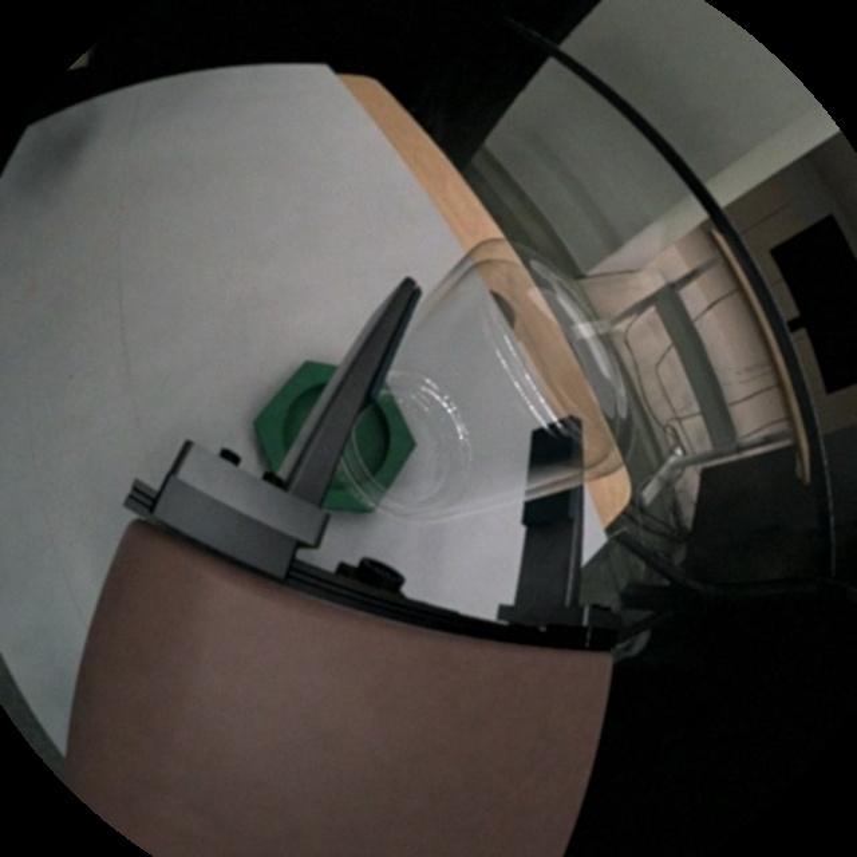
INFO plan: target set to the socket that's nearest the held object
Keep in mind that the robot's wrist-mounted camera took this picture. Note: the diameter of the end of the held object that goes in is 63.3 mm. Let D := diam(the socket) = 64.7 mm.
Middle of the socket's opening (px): (337, 433)
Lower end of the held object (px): (389, 451)
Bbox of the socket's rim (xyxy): [282, 381, 390, 489]
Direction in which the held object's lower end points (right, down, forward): [-0.59, 0.35, 0.73]
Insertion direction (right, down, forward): [-0.41, 0.25, 0.88]
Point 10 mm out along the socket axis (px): (340, 429)
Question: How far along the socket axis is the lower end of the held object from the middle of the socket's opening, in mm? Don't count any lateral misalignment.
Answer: Hard to tell at this size: roughly 36 to 58 mm. A closer look would help.
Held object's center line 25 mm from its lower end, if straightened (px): (408, 440)
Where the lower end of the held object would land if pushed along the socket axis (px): (368, 465)
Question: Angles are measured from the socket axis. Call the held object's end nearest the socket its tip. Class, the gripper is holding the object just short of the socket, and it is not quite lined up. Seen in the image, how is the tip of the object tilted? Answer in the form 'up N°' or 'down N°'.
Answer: down 8°
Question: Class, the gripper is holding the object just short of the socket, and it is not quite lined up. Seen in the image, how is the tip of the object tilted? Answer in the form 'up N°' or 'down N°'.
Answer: down 8°
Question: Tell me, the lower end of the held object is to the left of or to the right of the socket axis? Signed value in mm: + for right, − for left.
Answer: 19.0
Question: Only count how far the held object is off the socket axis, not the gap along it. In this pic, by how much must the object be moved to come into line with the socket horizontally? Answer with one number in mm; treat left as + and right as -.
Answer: +19.0 mm
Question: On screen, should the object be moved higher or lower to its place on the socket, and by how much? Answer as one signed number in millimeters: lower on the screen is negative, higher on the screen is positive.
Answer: +16.7 mm
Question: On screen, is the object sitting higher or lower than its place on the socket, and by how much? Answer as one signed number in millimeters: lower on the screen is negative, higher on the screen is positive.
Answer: -16.7 mm
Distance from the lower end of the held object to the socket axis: 25.3 mm
